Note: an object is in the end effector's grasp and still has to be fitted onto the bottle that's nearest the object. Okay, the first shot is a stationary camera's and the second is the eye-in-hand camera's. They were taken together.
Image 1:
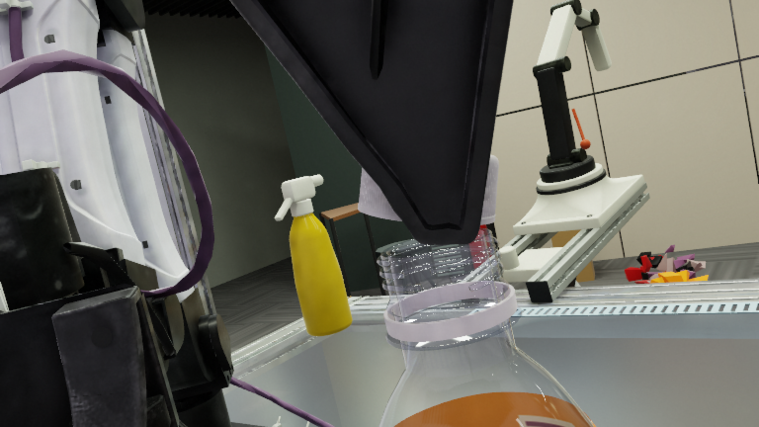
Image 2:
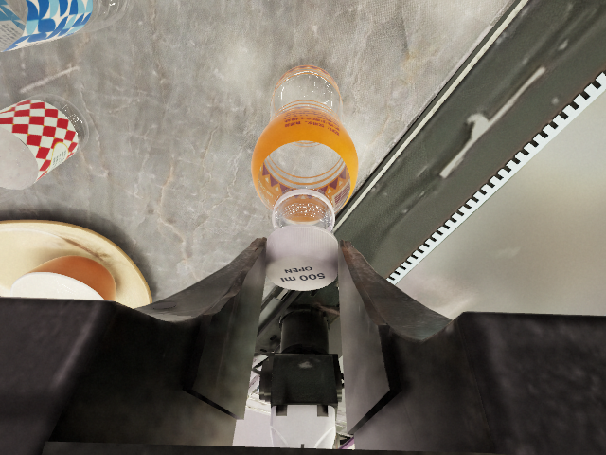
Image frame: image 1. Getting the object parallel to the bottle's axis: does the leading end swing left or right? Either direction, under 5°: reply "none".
right

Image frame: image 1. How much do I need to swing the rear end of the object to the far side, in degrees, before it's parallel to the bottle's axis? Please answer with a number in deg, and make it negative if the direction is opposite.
1
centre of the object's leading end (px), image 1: (425, 214)
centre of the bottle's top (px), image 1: (433, 242)
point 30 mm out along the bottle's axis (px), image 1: (404, 109)
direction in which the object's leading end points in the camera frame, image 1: [-0.07, 0.99, 0.14]
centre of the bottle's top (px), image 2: (302, 236)
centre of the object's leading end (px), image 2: (302, 245)
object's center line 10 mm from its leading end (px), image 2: (301, 266)
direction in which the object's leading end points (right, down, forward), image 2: [0.02, -0.79, 0.61]
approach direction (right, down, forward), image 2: [0.02, -0.58, 0.81]
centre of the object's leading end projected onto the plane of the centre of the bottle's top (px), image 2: (302, 236)
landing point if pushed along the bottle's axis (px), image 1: (432, 242)
